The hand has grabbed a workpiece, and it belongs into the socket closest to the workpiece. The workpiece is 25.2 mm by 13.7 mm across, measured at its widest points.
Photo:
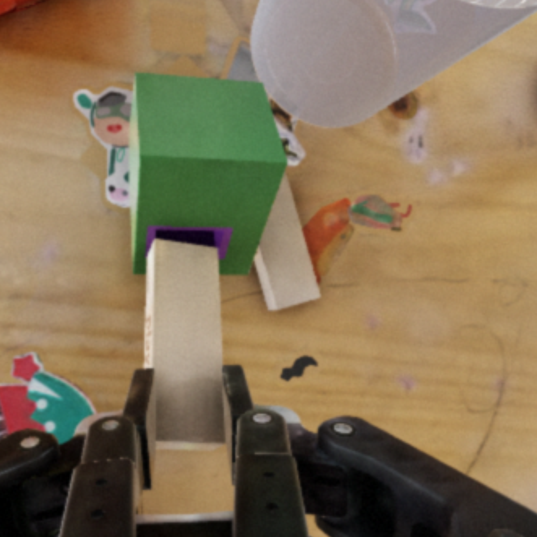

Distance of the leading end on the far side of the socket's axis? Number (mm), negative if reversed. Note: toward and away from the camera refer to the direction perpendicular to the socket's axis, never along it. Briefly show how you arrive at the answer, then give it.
Leading end at (182, 251), socket at (188, 243)
Gap along the axis ≈ 4.3 mm
Pushed straight in, it lands at (181, 243)
Its miss has a component of 0.5 px to the near side
Scale that way ≈ 1.67 px/mm
Offset = 0.5 / 1.67 = 0.3 mm
Final answer: -0.3
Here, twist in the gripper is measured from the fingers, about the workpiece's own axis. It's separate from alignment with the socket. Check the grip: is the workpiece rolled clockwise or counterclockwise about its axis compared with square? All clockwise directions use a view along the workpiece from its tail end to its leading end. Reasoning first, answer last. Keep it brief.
Across its leading end, its midline runs from (150, 247) to (212, 256)
Square in the fingers, that would run from (150, 252) to (214, 251)
So it's rolled about 17° clockwise
Final answer: clockwise
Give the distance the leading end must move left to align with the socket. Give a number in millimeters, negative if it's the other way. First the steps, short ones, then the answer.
Leading end at (182, 251), socket at (188, 243)
Gap along the axis ≈ 4.3 mm
Pushed straight in, it lands at (181, 243)
Its miss has a component of 6.9 px left
Scale that way ≈ 2.52 px/mm
Offset = 6.9 / 2.52 = 2.7 mm
Final answer: -2.7
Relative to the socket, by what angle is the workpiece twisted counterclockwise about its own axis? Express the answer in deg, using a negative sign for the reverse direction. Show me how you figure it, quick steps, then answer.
Across its leading end, its midline runs from (150, 247) to (212, 256)
Matched to the socket, that would run from (149, 249) to (213, 253)
So it's rolled about 8° clockwise
Final answer: -8
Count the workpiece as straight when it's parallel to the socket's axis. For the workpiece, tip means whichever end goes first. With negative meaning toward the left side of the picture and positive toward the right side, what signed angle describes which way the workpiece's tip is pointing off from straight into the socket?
+5°
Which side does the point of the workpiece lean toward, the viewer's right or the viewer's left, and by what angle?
The viewer's right, 5°
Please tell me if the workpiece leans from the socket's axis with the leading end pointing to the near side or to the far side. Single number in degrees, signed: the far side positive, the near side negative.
-9
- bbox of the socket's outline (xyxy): [153, 229, 224, 256]
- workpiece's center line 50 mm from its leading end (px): (183, 374)
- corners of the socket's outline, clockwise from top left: (156, 229), (224, 230), (217, 256), (153, 255)
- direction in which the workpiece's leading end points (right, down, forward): [-0.03, -0.90, 0.44]
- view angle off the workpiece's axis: 58°
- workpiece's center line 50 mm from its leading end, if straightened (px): (194, 365)
